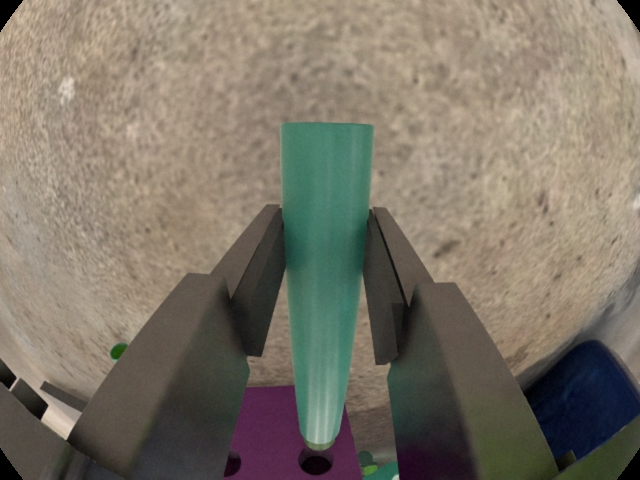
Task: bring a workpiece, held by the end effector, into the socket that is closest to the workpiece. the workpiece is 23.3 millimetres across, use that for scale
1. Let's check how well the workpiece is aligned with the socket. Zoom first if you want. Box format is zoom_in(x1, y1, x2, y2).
zoom_in(230, 320, 390, 480)
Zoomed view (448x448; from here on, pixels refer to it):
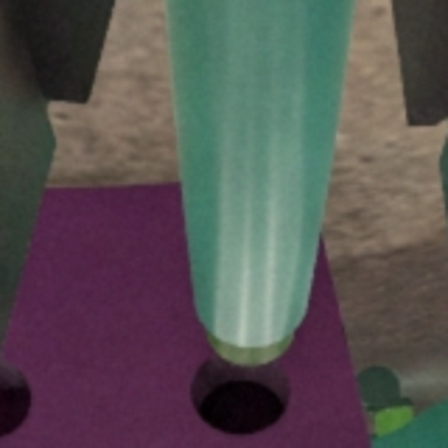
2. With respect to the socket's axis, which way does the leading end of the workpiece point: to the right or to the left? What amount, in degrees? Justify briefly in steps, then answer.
Leading end at [250, 328]
50 mm back along its center line: [253, 230]
If it were straight, that would be at [249, 239]
The difference has a component of 3.8 px to the right
At about 5.74 px/mm, that's 3.8 / 5.74 = 0.7 mm
Its tail end leans asin(0.7 / 50) = 1° that way, so its leading end points to the left
Answer: Left, 1 deg
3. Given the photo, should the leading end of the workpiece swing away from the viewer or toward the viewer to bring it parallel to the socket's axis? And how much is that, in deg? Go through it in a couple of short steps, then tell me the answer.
If it were straight, the workpiece would be seen about 19° from end-on
It's seen about 22° from end-on
Its tail end leans 22 - 19 = 3° away from the viewer, so its leading end points toward the viewer
Answer: Away, 3 deg
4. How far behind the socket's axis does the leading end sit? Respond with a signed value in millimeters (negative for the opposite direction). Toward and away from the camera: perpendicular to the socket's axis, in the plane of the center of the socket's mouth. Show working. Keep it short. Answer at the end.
Leading end at [250, 328], socket at [240, 391]
Gap along the axis ≈ 31.2 mm
Pushed straight in, it lands at [250, 364]
Its miss has a component of 26.3 px away from the viewer
Scale that way ≈ 3.36 px/mm
Offset = 26.3 / 3.36 = 7.8 mm
Answer: 7.8
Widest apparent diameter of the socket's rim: 100 px
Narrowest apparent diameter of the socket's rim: 86 px
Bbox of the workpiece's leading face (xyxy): [205, 292, 294, 367]
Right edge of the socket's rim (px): [290, 389]
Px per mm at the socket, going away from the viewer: 3.4
